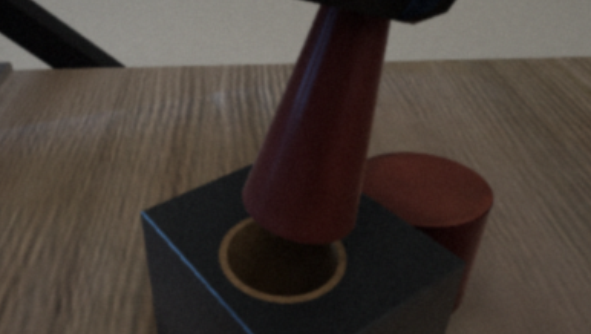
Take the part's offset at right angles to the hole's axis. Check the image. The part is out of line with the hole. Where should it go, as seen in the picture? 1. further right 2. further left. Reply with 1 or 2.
2

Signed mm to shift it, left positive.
3 mm

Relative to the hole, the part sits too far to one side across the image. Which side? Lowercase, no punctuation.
right

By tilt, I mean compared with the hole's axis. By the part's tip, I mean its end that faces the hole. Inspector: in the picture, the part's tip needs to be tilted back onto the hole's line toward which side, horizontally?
Right

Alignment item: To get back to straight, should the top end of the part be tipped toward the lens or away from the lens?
The top end should be tipped 3° toward the lens.

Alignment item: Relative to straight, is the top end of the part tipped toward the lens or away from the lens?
The top end is tipped 3° away from the lens.
